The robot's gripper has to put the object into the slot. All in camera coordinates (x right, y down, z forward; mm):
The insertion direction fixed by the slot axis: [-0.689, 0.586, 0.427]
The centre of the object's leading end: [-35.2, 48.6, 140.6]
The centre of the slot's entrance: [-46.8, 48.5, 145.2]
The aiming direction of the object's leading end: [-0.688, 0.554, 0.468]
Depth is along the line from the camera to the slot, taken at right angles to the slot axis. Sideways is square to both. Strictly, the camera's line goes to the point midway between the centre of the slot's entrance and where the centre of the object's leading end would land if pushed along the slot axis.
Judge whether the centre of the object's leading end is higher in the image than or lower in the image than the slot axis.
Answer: lower
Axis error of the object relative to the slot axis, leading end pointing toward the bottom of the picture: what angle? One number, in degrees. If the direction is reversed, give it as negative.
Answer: -2
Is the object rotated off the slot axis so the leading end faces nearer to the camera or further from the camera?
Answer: further
